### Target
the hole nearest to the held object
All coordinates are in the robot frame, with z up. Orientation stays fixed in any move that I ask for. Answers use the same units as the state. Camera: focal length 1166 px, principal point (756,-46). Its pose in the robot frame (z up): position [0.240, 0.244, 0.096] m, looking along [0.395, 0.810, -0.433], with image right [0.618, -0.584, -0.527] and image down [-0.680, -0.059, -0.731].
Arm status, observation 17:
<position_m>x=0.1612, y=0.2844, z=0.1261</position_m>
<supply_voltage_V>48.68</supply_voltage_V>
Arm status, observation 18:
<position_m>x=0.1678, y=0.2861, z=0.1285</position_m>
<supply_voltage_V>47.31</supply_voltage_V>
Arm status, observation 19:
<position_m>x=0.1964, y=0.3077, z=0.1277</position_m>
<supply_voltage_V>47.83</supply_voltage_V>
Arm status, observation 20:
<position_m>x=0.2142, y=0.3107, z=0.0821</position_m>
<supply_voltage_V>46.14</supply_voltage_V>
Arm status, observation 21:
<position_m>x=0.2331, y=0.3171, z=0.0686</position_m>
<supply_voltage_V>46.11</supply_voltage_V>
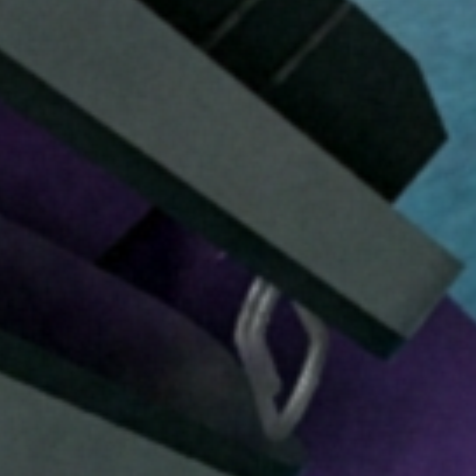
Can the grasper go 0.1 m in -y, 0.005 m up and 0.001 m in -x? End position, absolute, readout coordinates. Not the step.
x=0.2321, y=0.2171, z=0.0736
